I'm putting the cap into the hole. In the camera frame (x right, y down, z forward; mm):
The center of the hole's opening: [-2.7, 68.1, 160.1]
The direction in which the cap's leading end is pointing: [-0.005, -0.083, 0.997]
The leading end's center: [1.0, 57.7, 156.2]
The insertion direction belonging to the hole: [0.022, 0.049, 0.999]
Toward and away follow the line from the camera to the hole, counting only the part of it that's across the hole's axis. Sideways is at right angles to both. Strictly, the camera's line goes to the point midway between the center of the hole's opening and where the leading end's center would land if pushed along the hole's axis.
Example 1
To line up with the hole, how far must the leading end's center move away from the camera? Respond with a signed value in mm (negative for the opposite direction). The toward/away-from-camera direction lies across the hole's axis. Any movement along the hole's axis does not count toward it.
+10

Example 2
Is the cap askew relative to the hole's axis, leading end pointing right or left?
left

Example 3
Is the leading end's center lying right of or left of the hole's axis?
right

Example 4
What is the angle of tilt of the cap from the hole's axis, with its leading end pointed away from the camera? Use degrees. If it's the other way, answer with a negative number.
-7.4
